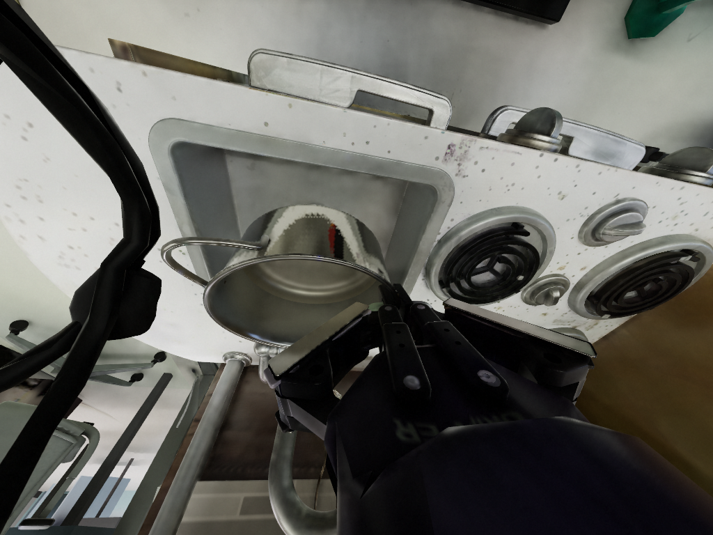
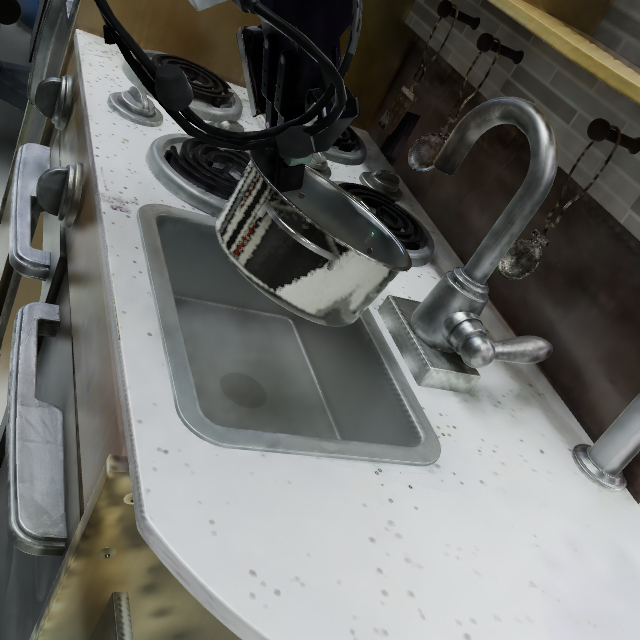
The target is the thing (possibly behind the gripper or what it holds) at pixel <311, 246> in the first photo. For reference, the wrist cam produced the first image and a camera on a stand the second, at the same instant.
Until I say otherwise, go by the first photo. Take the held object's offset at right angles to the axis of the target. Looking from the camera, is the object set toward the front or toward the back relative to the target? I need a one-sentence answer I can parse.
It is set toward the front.
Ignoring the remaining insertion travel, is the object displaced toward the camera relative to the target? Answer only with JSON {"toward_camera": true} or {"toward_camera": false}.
{"toward_camera": true}
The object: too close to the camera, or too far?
Too close
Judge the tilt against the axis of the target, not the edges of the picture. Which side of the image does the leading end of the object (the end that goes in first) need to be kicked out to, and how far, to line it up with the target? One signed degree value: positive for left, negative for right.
-5°
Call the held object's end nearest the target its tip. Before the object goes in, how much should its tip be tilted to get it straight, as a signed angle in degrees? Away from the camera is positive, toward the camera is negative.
+11°
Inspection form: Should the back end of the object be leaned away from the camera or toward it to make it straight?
The back end should be leaned 11° toward the camera.
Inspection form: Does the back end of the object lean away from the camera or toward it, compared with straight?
The back end leans 11° away from the camera.
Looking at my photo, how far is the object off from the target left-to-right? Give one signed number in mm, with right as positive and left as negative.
+6 mm
